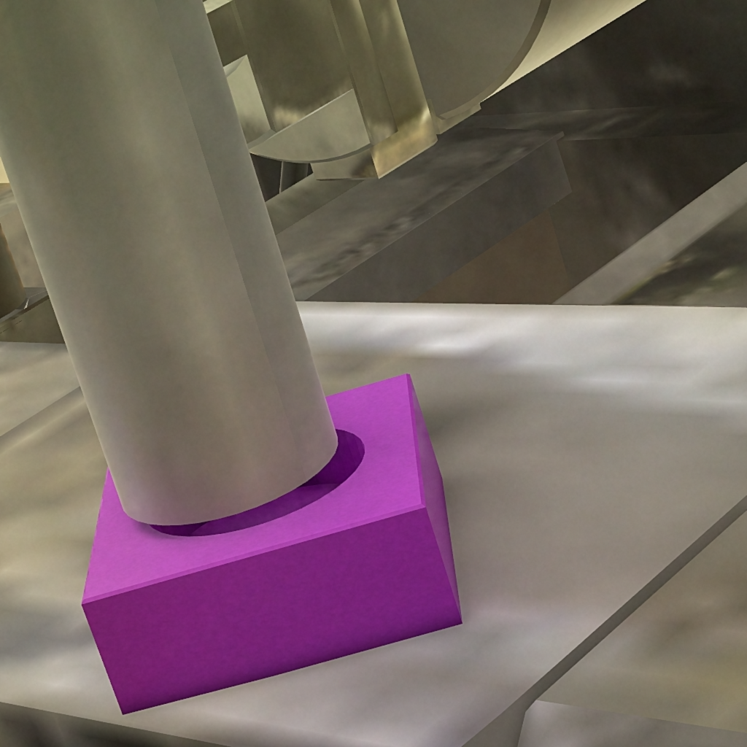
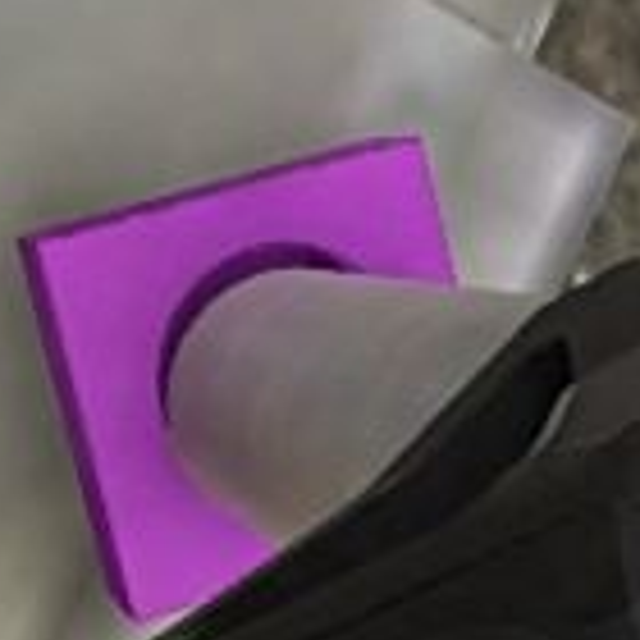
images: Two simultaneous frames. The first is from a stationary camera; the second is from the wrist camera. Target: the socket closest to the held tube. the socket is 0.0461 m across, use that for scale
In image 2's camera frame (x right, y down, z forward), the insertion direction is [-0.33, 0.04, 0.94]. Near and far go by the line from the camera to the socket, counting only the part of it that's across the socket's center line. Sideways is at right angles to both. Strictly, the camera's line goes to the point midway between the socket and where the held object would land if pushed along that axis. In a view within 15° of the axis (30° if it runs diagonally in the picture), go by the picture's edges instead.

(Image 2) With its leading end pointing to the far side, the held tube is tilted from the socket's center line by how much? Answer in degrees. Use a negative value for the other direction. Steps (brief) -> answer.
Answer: Leading end at (294, 399)
50 mm back along its center line: (394, 433)
If it were straight, that would be at (391, 439)
The difference has a component of 0.5 px to the far side
At about 6.32 px/mm, that's 0.5 / 6.32 = 0.1 mm
Its tail end leans asin(0.1 / 50) = 0° that way
So: 0

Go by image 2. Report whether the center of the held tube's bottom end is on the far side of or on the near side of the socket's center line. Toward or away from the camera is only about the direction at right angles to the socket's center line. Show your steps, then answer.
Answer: Image 2: leading end at (294, 399), socket at (286, 372)
Image 1: leading end at (229, 470), socket at (254, 480)
Let g be the gap along the axis, d the offset away from image 2's camera, and s the offset downward in image 2
s ≈ 3.8 mm
In image 2 it looks 2.9 mm out along the axis: 0.3 g + 0.95 d - 0.02 s = 2.9
In image 1 it looks 3.5 mm out along the axis: 0.93 g - 0.25 d + 0.26 s = 3.5
Solving: g = 3.3 mm, d = 2.1 mm
So: Far side

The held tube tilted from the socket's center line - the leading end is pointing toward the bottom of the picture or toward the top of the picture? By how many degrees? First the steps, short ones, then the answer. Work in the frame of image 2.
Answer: Leading end at (294, 399)
50 mm back along its center line: (394, 433)
If it were straight, that would be at (391, 439)
The difference has a component of 6.7 px toward the top of the picture
At about 6.86 px/mm, that's 6.7 / 6.86 = 1.0 mm
Its tail end leans asin(1.0 / 50) = 1° that way, so its leading end points toward the bottom of the picture
So: 1 degree down
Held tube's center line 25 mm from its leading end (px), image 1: (192, 358)
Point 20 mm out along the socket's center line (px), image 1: (224, 391)
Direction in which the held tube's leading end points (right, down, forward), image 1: [0.27, 0.90, 0.35]
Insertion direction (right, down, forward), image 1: [0.28, 0.90, 0.34]
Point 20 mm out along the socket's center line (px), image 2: (320, 385)
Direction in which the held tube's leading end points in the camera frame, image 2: [-0.33, 0.06, 0.94]
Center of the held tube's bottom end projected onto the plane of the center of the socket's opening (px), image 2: (288, 396)
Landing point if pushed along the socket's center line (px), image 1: (234, 484)
